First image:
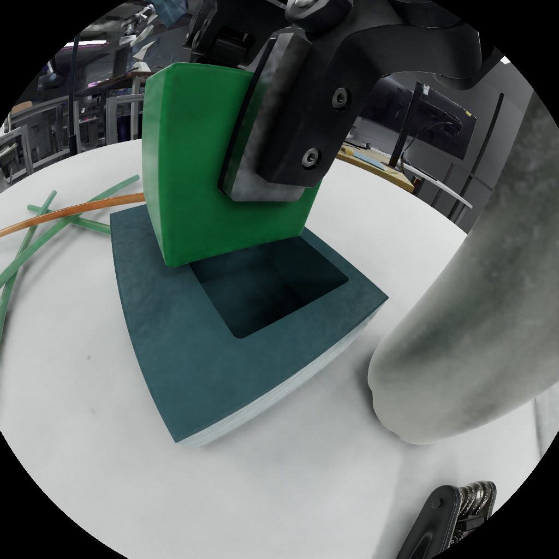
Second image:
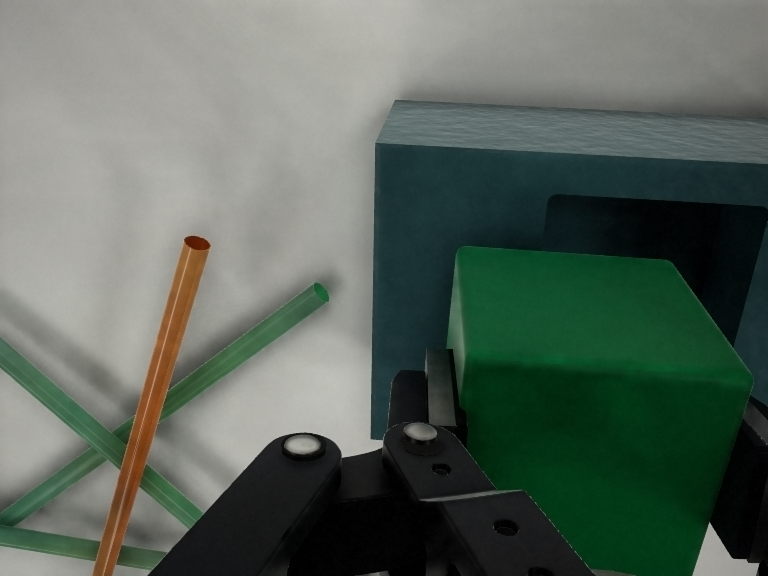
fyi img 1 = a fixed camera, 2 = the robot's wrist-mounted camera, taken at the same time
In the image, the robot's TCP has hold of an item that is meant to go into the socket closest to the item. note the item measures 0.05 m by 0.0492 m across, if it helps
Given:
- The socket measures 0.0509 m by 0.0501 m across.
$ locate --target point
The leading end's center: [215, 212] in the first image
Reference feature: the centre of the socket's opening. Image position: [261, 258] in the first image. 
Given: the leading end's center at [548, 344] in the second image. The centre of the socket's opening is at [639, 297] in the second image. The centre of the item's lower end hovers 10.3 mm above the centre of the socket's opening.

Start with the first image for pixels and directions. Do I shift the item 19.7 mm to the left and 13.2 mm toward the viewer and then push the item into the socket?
No. That move goes the wrong way. Swing the item's rear end 3° to the left and 3° away from the viewer, pivoting on its leading end. Shift the item 19.7 mm to the right and 13.2 mm toward the viewer. Then guide it straight in.
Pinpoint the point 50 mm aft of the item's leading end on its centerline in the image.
[238, 78]
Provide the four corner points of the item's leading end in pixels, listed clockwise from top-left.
[143, 195], [242, 182], [301, 237], [167, 271]
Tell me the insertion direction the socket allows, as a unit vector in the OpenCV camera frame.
[-0.20, 0.70, 0.68]
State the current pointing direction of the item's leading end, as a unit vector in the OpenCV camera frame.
[-0.25, 0.67, 0.70]
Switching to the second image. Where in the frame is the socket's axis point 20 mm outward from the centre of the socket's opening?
[655, 338]
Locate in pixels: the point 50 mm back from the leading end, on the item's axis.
[587, 482]
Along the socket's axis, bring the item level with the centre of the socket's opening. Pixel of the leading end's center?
[545, 323]
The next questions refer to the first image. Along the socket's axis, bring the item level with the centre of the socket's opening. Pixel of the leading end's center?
[214, 234]
